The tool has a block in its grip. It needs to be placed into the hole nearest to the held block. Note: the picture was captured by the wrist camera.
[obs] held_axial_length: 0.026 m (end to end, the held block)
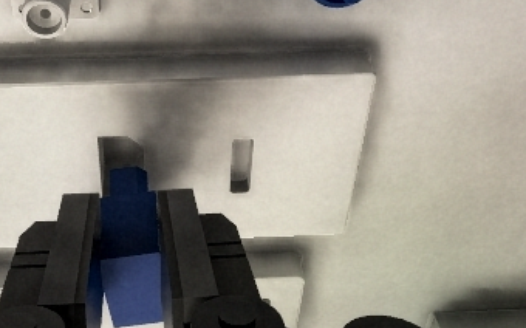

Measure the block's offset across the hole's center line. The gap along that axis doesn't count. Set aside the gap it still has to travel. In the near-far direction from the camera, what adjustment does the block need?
Move it nearer the camera.
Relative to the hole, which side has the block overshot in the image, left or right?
Right
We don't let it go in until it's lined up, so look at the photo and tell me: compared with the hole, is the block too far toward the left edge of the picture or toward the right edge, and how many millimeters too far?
Toward the right edge, 2.7 mm
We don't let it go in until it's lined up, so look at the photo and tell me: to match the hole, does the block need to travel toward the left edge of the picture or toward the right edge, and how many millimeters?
Toward the left edge, 2.7 mm
